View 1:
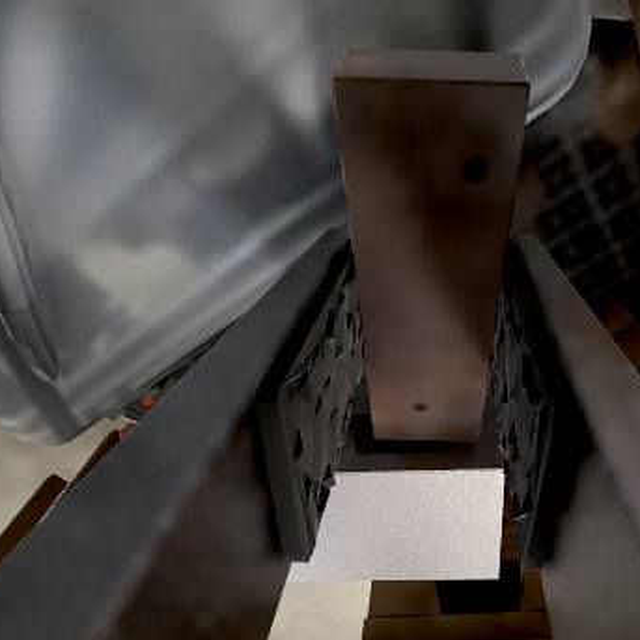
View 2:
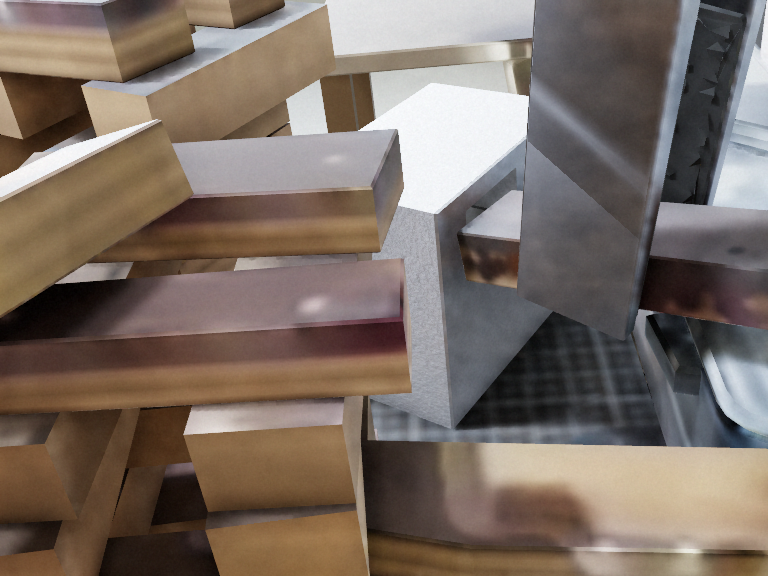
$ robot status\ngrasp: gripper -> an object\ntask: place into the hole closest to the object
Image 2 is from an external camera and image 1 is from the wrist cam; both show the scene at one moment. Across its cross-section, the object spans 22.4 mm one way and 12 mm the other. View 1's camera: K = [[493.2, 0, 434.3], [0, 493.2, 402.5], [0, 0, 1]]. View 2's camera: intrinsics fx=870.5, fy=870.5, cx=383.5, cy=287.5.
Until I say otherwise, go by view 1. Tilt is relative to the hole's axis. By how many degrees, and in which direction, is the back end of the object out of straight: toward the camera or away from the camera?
9.7°, toward the camera
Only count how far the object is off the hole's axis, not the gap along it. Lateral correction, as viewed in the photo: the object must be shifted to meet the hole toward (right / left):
Left
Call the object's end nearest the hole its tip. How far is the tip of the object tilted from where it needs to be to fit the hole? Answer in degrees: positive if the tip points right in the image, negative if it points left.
-2.9°
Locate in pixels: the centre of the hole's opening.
(395, 432)
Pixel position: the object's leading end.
(427, 419)
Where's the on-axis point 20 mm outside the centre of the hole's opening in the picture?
(384, 358)
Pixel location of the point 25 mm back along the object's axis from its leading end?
(428, 333)
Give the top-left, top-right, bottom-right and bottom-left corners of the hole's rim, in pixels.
(347, 414), (447, 411), (448, 452), (337, 455)
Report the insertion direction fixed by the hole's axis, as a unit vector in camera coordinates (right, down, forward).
[0.05, 0.77, 0.64]
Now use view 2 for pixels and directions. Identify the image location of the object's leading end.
(488, 234)
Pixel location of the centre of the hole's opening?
(492, 214)
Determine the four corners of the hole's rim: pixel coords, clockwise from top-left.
(465, 211), (516, 166), (517, 216), (468, 263)
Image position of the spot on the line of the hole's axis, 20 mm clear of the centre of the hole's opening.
(573, 232)
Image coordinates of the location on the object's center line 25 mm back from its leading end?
(589, 246)
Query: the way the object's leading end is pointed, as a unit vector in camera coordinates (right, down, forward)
[-0.75, -0.14, 0.65]
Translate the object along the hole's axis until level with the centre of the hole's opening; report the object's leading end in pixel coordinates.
(477, 231)
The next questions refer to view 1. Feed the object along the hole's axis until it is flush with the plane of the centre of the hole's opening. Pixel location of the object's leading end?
(428, 429)
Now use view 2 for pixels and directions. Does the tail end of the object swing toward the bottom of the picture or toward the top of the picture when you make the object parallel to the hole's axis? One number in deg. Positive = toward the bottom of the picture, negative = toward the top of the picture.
5.4
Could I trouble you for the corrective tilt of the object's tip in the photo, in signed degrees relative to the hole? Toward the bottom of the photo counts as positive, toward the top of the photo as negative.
-5.4°
